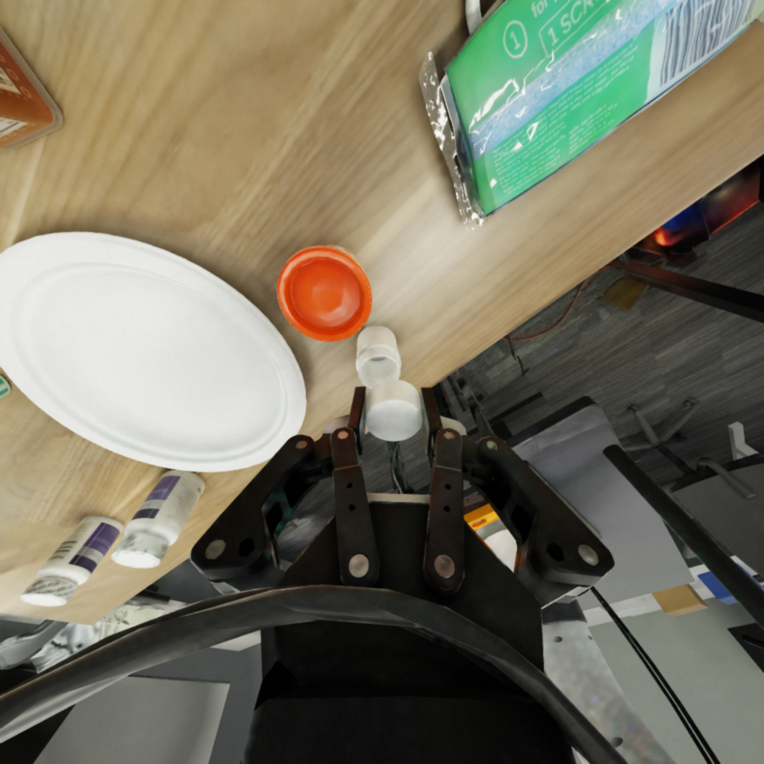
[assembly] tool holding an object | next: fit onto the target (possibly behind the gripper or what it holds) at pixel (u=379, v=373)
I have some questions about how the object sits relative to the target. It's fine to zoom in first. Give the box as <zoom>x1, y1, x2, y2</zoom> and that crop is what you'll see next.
<zoom>350, 310, 470, 430</zoom>
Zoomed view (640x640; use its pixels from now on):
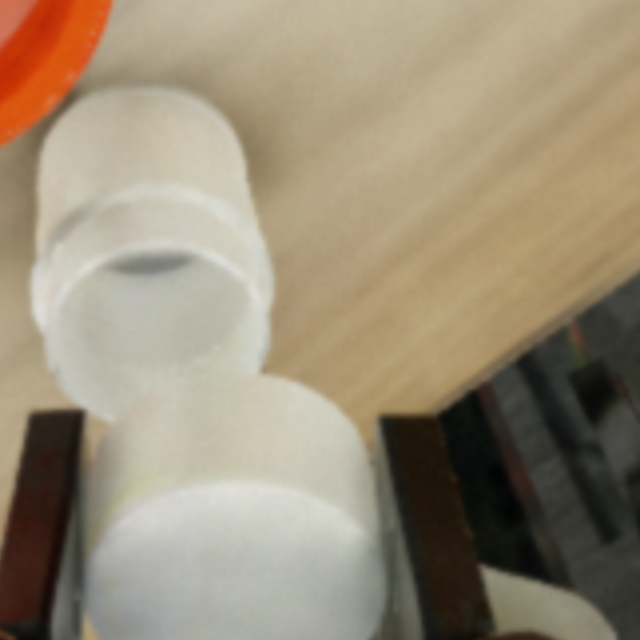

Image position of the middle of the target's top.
(157, 341)

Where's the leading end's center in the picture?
(230, 483)

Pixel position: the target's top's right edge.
(271, 329)

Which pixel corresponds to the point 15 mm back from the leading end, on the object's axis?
(233, 573)

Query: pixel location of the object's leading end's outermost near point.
(219, 369)

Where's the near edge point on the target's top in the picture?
(145, 241)

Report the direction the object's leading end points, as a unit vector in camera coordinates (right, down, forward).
[0.01, -0.60, 0.80]

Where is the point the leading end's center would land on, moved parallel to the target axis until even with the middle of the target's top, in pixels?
(213, 356)

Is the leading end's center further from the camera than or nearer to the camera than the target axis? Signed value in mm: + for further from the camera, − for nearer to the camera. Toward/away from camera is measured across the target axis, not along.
3.3

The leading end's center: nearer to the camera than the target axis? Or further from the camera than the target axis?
Further

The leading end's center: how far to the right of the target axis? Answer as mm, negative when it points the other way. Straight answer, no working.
7.1

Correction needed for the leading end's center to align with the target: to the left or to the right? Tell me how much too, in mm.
7.1 mm left

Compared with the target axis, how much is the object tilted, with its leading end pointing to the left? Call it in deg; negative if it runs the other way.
-4

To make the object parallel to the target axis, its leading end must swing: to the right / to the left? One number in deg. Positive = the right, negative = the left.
-4

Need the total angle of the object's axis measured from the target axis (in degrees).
4
